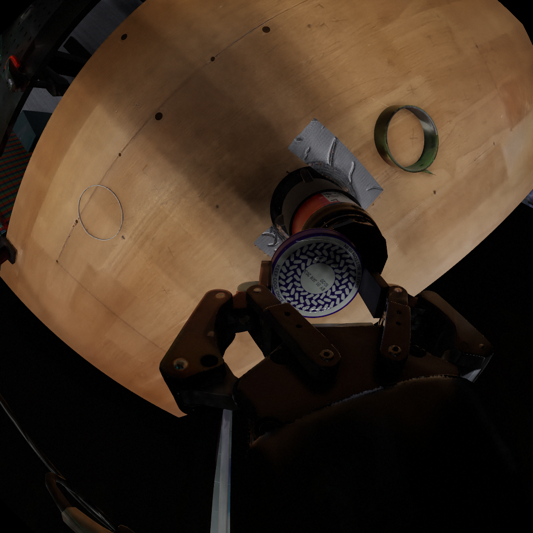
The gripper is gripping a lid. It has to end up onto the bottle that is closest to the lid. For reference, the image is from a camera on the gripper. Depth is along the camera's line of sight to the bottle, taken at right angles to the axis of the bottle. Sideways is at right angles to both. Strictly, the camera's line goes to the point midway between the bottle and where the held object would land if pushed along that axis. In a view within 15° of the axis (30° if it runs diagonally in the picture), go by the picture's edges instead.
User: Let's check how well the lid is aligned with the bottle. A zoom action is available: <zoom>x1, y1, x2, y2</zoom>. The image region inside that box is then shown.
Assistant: <zoom>170, 110, 410, 350</zoom>
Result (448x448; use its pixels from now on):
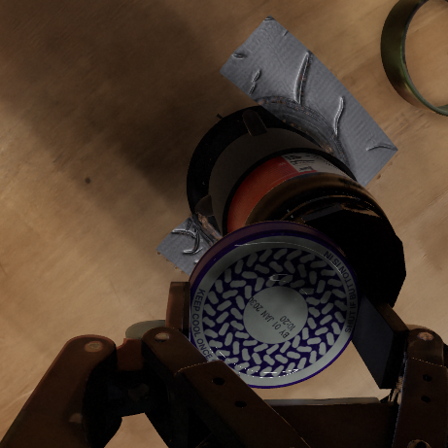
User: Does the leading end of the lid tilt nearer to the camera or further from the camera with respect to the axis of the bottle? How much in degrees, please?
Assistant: further, 4 degrees
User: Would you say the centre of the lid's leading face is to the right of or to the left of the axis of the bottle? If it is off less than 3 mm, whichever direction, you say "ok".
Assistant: left
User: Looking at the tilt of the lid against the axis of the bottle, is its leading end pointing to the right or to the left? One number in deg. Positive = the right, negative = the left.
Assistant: 0
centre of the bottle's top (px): x=339, y=282
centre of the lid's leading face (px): x=272, y=305
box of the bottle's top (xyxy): [266, 210, 406, 343]
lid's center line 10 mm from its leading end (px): x=276, y=317
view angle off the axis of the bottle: 35 degrees
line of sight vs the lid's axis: 29 degrees
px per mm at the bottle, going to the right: 2.5
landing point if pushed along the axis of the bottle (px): x=269, y=298
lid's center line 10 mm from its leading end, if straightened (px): x=277, y=319
